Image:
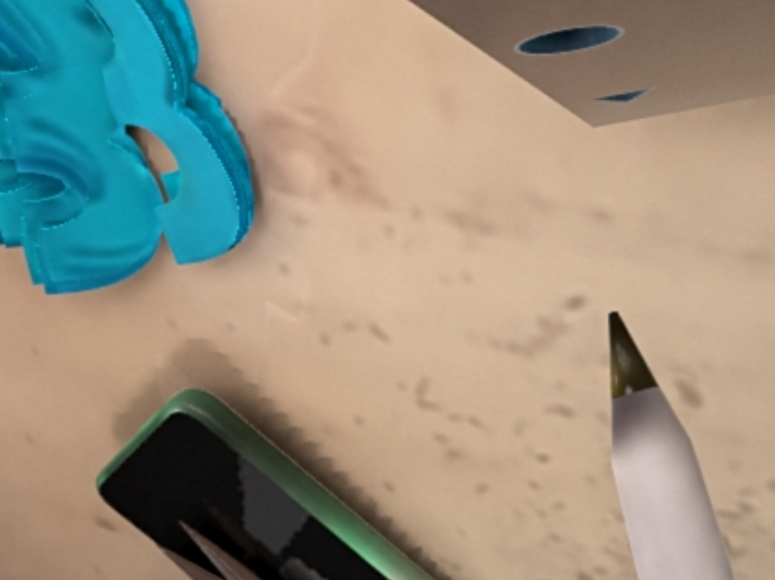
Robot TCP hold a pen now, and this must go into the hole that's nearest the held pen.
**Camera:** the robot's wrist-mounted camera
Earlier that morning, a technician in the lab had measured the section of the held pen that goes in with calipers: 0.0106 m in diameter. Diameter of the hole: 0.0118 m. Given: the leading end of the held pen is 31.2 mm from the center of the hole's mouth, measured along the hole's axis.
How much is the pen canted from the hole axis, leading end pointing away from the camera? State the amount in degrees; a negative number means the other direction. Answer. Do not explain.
9
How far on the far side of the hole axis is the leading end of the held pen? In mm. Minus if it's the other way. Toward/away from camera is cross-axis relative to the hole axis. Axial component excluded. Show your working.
Leading end at (612,312), hole at (569,40)
Gap along the axis ≈ 31.2 mm
Pushed straight in, it lands at (568,43)
Its miss has a component of 3.0 px farther from the camera
Scale that way ≈ 1.86 px/mm
Offset = 3.0 / 1.86 = 1.6 mm
Answer: 1.6
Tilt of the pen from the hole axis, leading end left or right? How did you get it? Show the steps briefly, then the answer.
Leading end at (612,312)
20 mm back along its center line: (659,478)
If it were straight, that would be at (640,479)
The difference has a component of 18.7 px right
At about 8.58 px/mm, that's 18.7 / 8.58 = 2.2 mm
Its back end leans asin(2.2 / 20) = 6° that way, so its leading end points left
Answer: Left
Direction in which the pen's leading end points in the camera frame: [-0.27, -0.96, 0.08]
